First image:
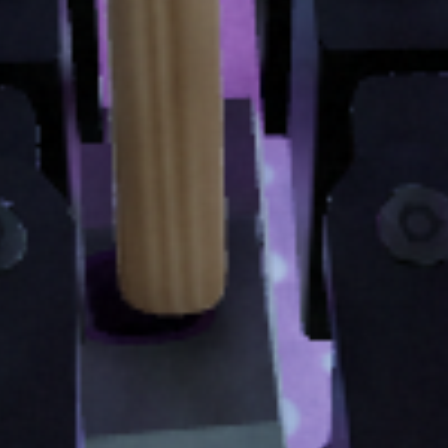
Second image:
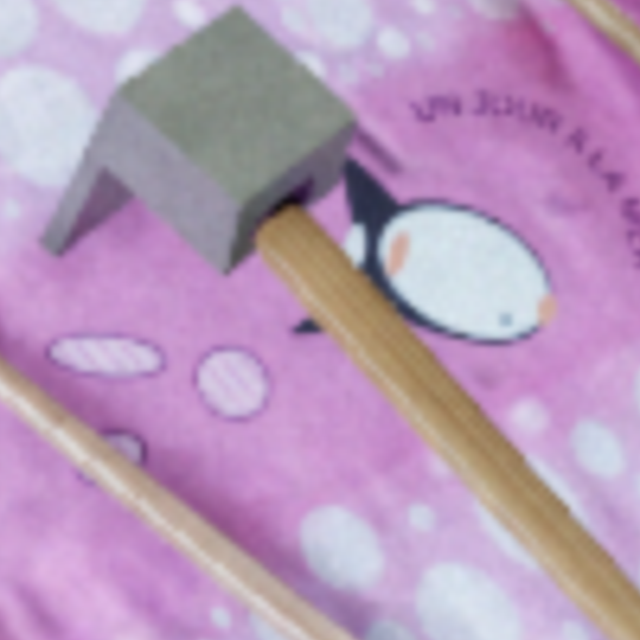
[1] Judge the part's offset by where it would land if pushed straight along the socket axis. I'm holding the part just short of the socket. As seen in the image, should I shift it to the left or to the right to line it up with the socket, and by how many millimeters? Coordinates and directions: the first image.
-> To the left, 2.8 mm

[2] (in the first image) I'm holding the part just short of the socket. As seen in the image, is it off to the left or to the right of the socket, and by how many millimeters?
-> To the right, 2.8 mm

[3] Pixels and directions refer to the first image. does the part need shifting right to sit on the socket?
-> no

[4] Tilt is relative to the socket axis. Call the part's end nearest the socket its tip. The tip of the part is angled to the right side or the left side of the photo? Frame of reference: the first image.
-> It is angled to the left side.

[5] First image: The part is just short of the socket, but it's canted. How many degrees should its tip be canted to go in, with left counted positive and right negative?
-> -4°

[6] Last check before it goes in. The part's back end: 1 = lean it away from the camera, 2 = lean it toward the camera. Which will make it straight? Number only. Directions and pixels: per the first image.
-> 2

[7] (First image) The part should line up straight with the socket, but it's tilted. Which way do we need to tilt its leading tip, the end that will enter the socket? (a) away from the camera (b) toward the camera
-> a
